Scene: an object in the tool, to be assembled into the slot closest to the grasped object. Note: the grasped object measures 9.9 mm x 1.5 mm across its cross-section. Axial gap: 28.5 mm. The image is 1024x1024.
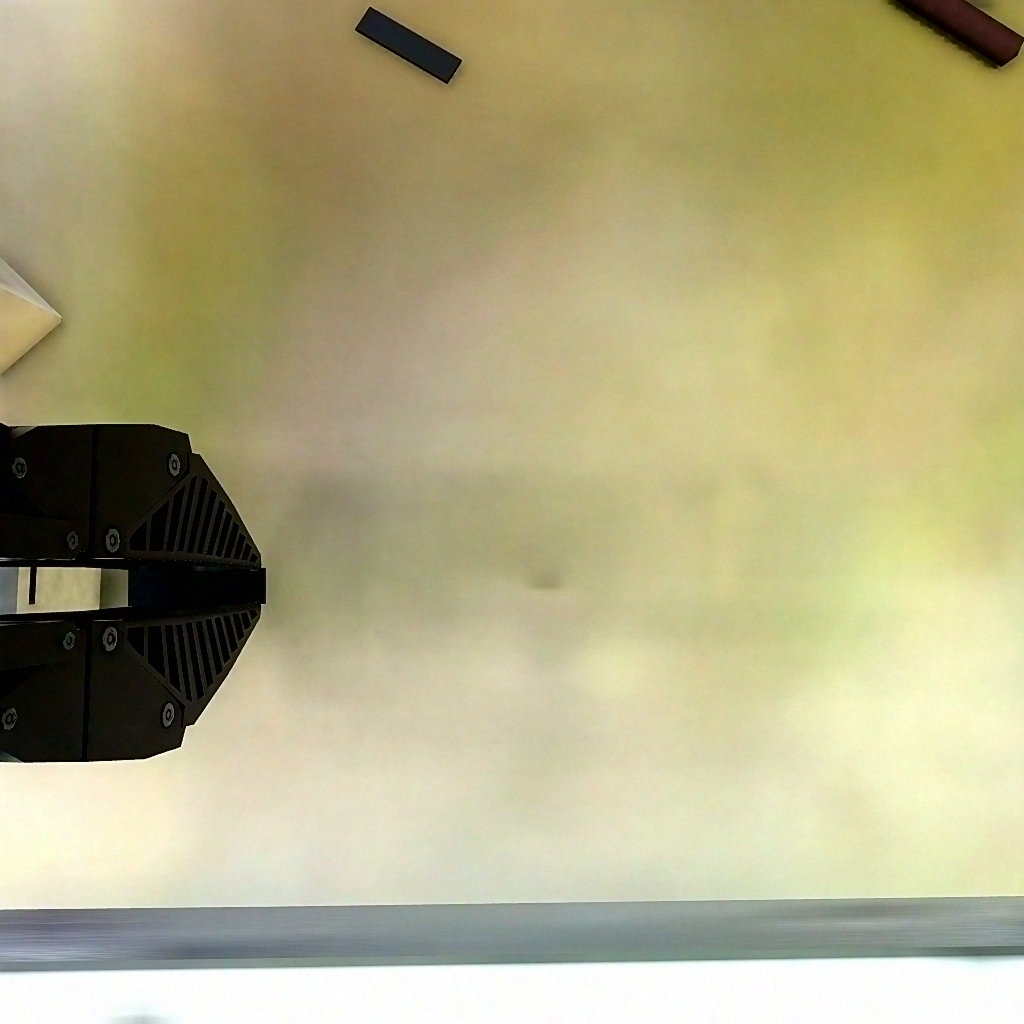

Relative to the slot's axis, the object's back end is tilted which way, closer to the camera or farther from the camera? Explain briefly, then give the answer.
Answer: If it were straight, the object would be seen about 65° from end-on
It's seen about 61° from end-on
Its back end leans 65 - 61 = 4° closer to the camera, so its leading end points farther from the camera
Answer: closer
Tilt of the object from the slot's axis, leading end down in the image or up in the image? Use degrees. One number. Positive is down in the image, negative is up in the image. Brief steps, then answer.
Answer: Leading end at (129, 588)
30 mm back along its center line: (236, 586)
If it were straight, that would be at (239, 587)
The difference has a component of 1.6 px up in the image
At about 3.64 px/mm, that's 1.6 / 3.64 = 0.4 mm
Its back end leans asin(0.4 / 30) = 1° that way, so its leading end points down in the image
Answer: 1
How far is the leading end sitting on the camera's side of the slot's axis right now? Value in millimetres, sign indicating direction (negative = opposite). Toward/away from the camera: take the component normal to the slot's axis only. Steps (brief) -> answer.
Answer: Leading end at (129, 588), slot at (32, 581)
Gap along the axis ≈ 28.5 mm
Pushed straight in, it lands at (24, 588)
Its miss has a component of 8.5 px closer to the camera
Scale that way ≈ 2.23 px/mm
Offset = 8.5 / 2.23 = 3.8 mm
Answer: 3.8
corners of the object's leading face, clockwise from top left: (127, 570), (130, 570), (130, 605), (127, 606)
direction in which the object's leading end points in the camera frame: [-1.00, 0.02, 0.03]
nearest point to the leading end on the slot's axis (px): (136, 581)
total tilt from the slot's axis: 3°
